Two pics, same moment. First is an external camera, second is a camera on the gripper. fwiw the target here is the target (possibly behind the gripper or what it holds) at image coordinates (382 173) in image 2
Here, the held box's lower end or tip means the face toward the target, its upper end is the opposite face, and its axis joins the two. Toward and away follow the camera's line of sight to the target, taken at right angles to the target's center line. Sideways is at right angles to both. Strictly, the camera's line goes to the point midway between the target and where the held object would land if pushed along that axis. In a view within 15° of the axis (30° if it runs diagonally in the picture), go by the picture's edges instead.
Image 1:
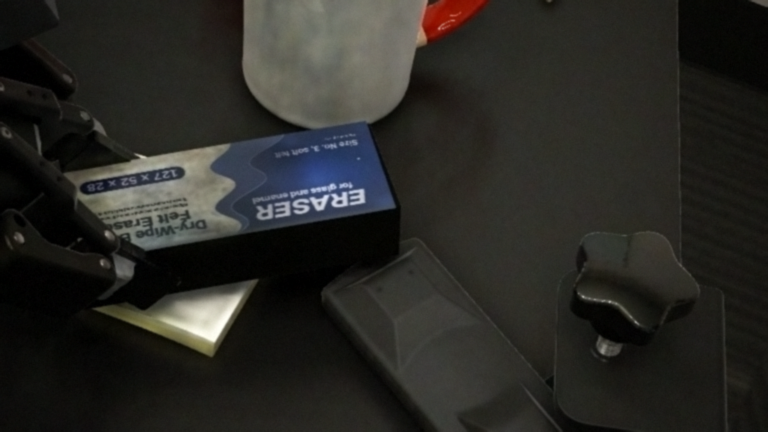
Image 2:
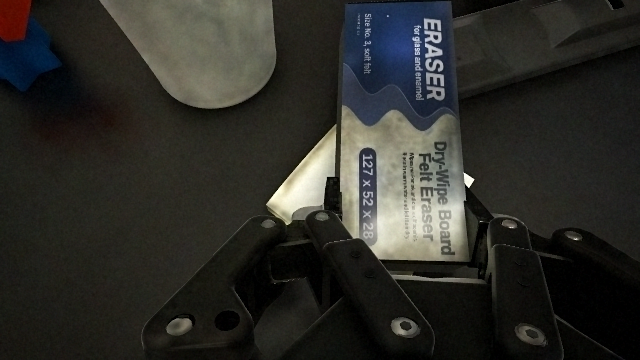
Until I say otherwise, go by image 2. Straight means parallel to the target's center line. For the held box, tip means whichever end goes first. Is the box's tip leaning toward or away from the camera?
It's leaning away from the camera.
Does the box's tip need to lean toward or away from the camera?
It needs to lean toward the camera.
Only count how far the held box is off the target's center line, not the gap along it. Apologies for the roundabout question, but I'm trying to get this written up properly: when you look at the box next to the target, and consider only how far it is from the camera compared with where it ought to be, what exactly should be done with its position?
Move it closer to the camera
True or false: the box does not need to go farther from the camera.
True
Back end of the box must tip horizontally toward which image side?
Right
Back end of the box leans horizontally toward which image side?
Left
